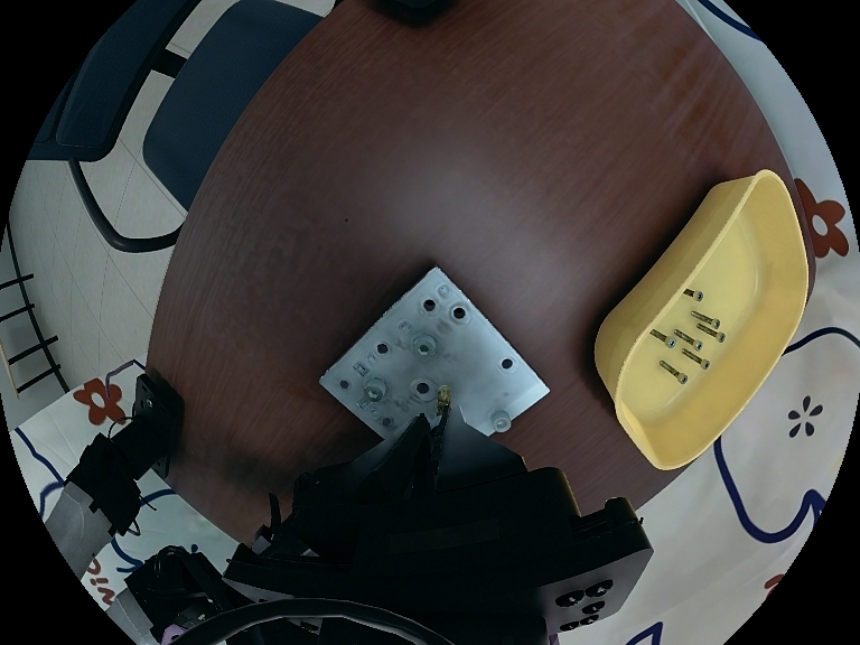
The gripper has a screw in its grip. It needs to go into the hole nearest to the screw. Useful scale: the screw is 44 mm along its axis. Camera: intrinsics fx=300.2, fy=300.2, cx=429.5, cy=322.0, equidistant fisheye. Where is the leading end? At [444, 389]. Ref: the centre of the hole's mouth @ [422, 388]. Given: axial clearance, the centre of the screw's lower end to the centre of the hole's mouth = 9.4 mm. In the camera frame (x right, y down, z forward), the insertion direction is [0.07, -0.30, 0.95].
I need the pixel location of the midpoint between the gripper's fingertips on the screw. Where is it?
[440, 418]
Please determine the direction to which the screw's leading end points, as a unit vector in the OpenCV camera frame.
[0.05, -0.30, 0.95]
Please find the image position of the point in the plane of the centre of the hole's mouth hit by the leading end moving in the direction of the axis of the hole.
[444, 382]
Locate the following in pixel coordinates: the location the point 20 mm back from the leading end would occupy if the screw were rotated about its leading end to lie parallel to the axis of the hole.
[443, 408]
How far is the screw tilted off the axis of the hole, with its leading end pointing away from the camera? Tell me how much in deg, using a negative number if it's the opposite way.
1
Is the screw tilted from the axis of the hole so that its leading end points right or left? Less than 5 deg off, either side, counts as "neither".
neither
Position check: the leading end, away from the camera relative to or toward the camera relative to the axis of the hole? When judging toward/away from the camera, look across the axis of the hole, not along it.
Toward
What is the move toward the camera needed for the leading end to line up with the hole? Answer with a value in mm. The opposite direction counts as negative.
-6.3
